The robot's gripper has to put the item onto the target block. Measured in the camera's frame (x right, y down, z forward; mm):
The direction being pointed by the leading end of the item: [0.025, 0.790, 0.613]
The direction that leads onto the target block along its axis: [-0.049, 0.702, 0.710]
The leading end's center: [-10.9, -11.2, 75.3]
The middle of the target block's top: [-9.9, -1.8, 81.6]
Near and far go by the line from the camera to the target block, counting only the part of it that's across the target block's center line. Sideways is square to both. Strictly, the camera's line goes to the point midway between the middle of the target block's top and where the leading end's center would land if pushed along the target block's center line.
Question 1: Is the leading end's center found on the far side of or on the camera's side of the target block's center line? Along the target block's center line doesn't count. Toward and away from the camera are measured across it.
Far side

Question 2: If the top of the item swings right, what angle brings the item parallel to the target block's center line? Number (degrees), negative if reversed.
3

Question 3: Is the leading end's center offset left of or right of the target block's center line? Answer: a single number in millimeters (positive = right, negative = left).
-1.3

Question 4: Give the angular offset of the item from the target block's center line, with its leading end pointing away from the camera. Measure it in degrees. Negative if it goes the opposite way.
-8
